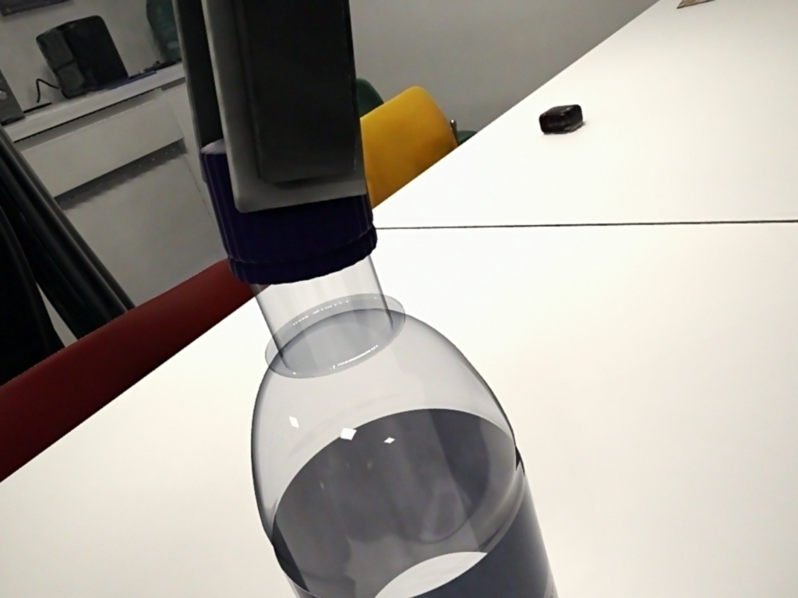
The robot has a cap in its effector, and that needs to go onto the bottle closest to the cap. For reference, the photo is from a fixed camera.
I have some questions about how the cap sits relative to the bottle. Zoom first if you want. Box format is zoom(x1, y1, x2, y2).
zoom(210, 170, 460, 420)
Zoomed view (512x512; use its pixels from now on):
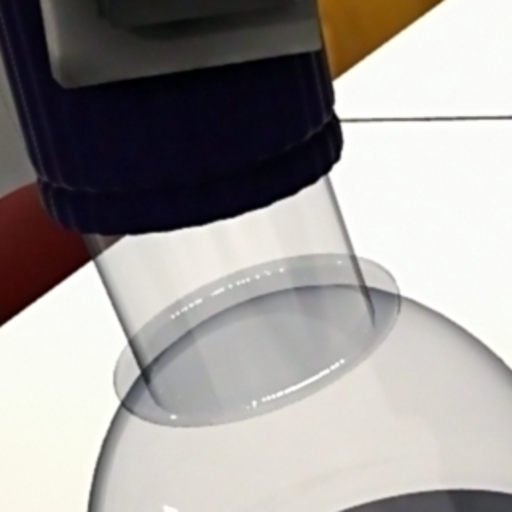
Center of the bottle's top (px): (254, 327)
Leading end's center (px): (196, 179)
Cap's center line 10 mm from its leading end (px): (173, 81)
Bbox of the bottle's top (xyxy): [113, 251, 396, 416]
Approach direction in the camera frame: [0.28, 0.86, 0.43]
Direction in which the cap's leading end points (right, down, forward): [0.17, 0.91, 0.38]
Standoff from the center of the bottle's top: 17 mm
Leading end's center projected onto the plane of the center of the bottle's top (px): (252, 324)
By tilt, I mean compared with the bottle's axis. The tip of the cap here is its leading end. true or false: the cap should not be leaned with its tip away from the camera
false
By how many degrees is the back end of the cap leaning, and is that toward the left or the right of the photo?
7°, toward the right.
